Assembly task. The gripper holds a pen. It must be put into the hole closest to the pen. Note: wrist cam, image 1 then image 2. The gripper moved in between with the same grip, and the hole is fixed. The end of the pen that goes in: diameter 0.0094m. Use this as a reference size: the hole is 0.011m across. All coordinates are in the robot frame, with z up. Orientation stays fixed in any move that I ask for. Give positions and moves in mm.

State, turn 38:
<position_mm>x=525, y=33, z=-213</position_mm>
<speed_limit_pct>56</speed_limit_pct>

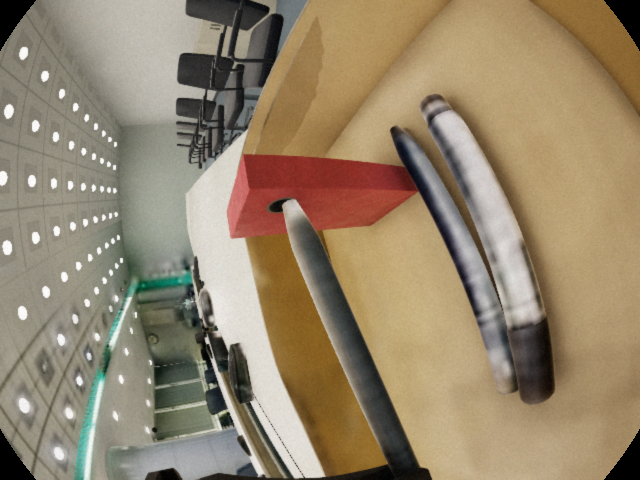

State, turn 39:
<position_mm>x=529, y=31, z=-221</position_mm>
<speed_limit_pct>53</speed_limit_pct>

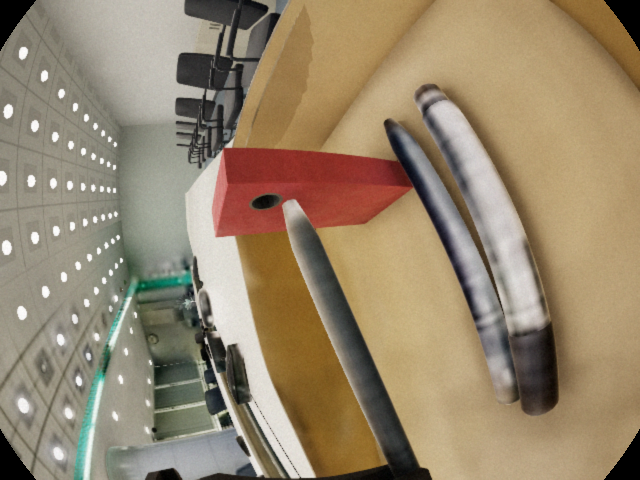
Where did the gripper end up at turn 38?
x=525, y=33, z=-213
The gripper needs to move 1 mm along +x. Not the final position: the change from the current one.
x=1, y=0, z=0
